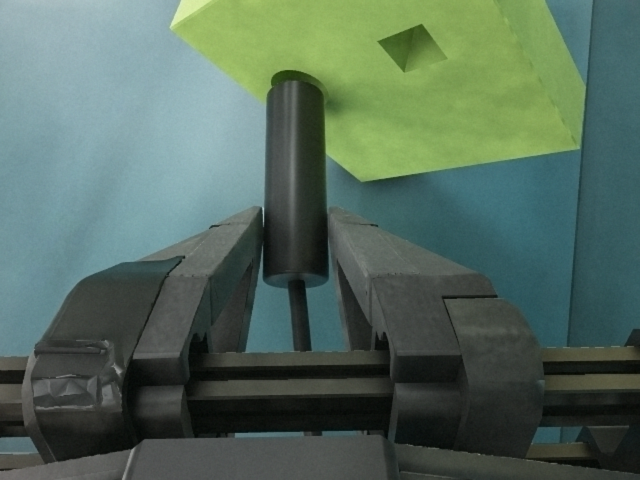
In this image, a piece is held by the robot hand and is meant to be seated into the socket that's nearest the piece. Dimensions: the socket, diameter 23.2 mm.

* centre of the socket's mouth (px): [299, 90]
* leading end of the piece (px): [295, 97]
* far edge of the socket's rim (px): [294, 105]
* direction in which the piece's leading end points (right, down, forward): [-0.02, -0.94, 0.34]
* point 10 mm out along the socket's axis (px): [293, 111]
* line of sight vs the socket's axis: 56°
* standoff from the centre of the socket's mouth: 5 mm
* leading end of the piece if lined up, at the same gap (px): [296, 101]
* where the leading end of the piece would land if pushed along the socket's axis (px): [298, 86]

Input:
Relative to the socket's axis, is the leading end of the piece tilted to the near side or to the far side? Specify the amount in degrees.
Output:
far side, 5°

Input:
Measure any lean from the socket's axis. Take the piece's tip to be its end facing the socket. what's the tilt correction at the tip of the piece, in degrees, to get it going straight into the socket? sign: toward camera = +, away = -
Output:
+5°

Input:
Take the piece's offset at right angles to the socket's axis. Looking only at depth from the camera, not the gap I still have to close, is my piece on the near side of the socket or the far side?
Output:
It's on the near side.

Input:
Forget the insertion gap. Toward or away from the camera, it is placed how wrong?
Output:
Too much toward the camera
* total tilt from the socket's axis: 15°
